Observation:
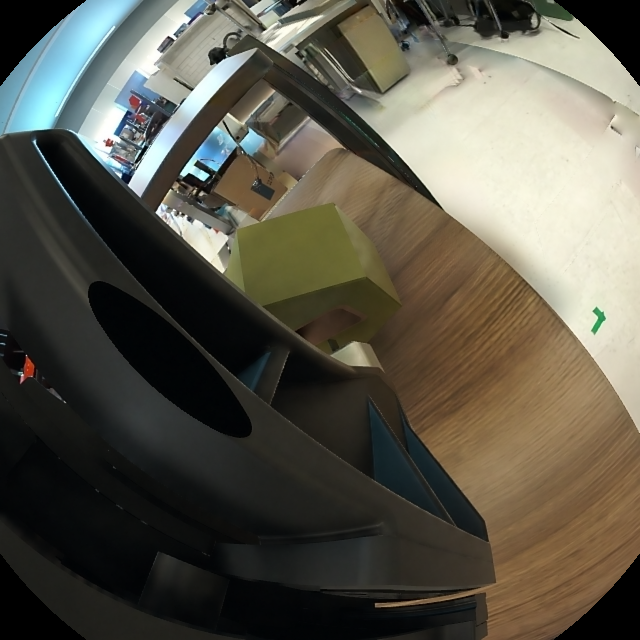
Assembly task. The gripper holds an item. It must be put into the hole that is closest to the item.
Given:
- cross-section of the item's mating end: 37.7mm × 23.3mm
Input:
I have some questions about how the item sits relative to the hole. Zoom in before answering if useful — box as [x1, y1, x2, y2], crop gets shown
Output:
[230, 230, 400, 400]
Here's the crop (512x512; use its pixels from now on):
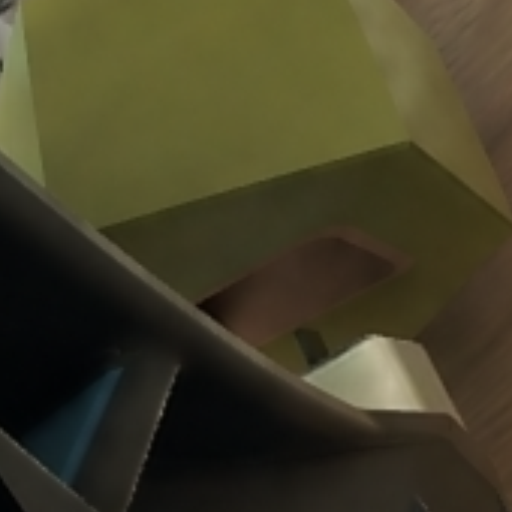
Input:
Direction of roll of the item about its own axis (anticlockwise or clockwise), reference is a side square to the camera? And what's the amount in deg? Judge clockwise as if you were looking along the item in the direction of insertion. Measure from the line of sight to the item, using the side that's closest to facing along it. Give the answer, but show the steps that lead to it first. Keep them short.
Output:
Across its leading end, its midline runs from [242, 374] to [309, 328]
Square to the camera, that would run from [234, 371] to [316, 332]
So it's rolled about 28° anticlockwise
=> 28° anticlockwise
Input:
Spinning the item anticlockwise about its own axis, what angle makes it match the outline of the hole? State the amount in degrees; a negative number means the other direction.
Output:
-1
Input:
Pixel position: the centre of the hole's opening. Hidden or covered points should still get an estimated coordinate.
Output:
[264, 306]
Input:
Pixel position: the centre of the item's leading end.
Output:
[275, 352]
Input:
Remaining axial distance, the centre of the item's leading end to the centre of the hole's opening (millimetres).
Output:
7.7 mm
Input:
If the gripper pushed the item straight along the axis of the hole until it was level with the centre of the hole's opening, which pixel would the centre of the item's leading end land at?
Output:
[262, 307]
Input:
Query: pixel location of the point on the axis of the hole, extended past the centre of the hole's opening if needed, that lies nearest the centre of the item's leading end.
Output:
[277, 351]
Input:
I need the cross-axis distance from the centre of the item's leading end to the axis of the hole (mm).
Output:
0.4
